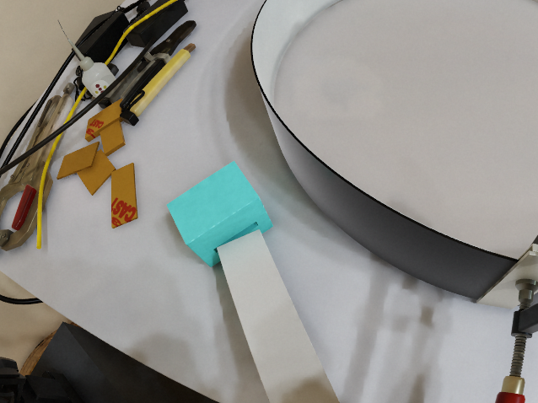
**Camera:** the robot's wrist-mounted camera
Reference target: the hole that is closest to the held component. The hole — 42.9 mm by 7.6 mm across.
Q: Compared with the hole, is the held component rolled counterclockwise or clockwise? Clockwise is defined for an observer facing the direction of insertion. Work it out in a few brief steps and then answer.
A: Across its leading end, its midline runs from (216, 247) to (259, 230)
Matched to the hole, that would run from (217, 249) to (258, 228)
So it's rolled about 7° clockwise
Final answer: Clockwise

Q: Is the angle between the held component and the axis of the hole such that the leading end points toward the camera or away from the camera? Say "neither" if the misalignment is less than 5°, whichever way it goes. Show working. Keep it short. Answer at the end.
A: If it were straight, the held component would be seen about 60° from end-on
It's seen about 44° from end-on
Its back end leans 60 - 44 = 16° toward the camera, so its leading end points away from the camera
Final answer: Away

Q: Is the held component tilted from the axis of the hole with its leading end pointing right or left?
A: Right

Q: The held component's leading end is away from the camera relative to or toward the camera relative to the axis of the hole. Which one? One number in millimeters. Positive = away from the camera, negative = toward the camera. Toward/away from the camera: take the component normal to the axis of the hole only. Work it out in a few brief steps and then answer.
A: Leading end at (238, 238), hole at (235, 237)
Gap along the axis ≈ 5.8 mm
Pushed straight in, it lands at (235, 233)
Its miss has a component of 3.5 px toward the camera
Scale that way ≈ 0.62 px/mm
Offset = 3.5 / 0.62 = 5.6 mm
Final answer: -5.6

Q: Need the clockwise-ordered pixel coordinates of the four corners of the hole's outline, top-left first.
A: (213, 249), (256, 221), (258, 225), (216, 253)

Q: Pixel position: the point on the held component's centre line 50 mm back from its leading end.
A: (255, 283)

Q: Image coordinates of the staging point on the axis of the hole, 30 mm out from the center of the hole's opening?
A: (252, 264)

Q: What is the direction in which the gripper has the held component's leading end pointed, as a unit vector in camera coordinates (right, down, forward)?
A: [-0.38, -0.68, 0.62]

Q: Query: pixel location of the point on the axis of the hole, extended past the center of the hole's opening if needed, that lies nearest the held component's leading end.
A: (239, 242)
